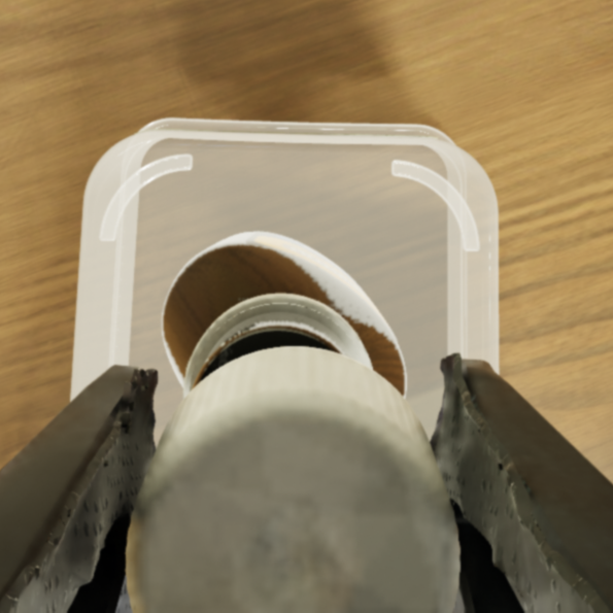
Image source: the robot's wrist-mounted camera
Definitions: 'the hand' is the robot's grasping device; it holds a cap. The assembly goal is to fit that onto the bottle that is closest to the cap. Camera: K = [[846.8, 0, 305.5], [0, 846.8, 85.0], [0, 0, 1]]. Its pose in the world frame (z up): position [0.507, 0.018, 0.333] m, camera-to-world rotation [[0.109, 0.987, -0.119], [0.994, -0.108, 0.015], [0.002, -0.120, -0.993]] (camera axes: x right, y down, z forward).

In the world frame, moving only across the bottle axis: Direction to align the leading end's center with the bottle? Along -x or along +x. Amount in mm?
-x, 0.4 mm
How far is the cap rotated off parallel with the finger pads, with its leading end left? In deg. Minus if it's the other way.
-1
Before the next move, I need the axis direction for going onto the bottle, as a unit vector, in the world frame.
[0.00, 0.00, -1.00]
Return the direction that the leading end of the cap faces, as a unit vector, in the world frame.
[-0.07, 0.00, -1.00]
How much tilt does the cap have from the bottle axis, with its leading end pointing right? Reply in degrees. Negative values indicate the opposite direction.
0
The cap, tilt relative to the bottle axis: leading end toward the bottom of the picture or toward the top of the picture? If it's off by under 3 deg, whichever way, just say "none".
up
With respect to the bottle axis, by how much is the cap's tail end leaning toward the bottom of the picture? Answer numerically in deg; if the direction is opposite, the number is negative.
4
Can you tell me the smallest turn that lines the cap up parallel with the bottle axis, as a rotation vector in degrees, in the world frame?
[0, -4, 0]
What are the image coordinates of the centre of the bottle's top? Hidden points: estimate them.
[277, 420]
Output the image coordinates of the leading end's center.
[294, 491]
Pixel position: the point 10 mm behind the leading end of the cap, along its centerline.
[293, 537]
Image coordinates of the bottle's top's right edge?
[368, 420]
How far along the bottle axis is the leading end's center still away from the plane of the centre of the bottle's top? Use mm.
Can't tell exactly when looking along the axis: roughly 25 to 39 mm. A look from the side would settle it.
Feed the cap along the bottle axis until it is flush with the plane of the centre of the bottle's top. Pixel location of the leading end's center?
[296, 420]
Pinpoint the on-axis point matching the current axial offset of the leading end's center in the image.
[268, 490]
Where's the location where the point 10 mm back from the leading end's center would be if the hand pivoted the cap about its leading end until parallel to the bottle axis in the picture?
[293, 529]
